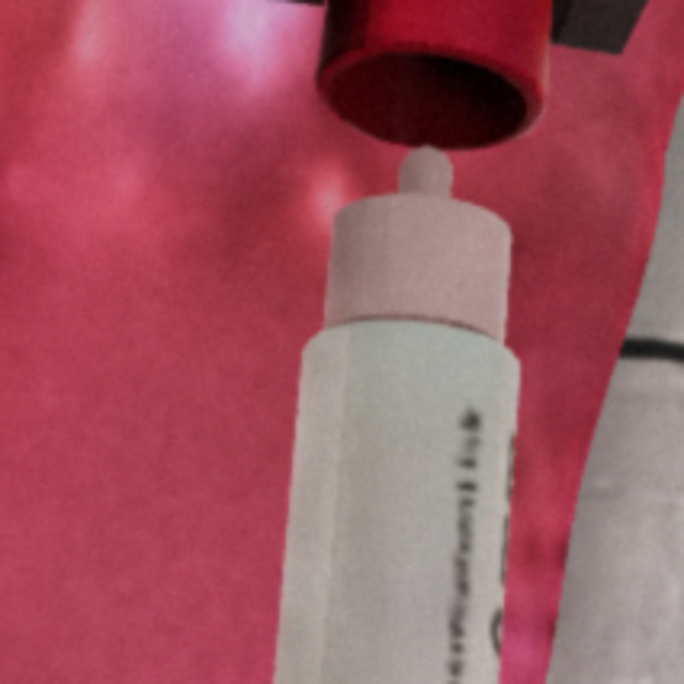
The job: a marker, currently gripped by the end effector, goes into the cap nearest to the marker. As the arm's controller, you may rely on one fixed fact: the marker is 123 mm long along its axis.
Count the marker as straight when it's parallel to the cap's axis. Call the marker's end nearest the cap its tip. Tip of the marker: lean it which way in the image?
Right
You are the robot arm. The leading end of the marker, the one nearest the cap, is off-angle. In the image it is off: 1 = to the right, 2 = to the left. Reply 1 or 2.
2
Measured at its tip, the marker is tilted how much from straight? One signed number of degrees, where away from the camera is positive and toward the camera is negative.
-2°
